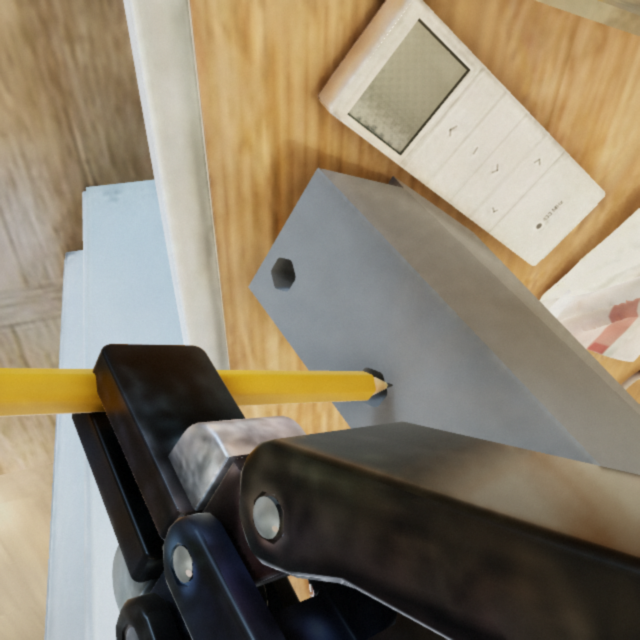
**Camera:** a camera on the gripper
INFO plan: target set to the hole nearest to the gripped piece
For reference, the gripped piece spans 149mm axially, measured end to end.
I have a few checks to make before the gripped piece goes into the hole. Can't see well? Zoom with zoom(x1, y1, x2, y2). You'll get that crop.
zoom(290, 300, 470, 480)
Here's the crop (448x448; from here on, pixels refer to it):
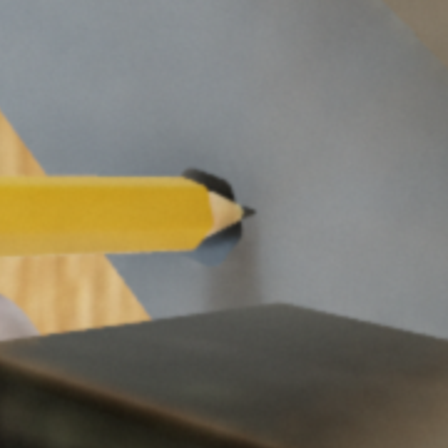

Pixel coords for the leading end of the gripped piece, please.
[254, 212]

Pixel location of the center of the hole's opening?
[201, 217]

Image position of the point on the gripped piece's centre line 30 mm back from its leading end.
[66, 215]

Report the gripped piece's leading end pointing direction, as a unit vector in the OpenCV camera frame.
[0.71, 0.07, 0.70]

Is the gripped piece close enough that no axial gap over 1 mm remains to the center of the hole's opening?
yes

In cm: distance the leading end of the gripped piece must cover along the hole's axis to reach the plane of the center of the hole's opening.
0.0 cm

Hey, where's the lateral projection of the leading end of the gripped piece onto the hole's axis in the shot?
[200, 217]

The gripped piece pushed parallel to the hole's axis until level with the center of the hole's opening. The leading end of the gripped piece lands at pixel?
[255, 211]

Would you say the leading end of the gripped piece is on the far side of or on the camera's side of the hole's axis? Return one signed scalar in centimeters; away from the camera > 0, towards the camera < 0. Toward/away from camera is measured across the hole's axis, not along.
-0.8

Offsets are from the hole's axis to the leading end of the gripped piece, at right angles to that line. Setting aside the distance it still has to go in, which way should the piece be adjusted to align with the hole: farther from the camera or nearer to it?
Farther

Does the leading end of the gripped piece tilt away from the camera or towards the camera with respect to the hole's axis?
towards

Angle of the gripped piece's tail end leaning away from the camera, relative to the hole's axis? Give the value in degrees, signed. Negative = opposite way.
2

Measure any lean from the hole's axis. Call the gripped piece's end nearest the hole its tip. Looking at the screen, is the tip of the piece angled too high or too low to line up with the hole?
Too low

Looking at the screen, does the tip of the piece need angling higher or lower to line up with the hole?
Higher
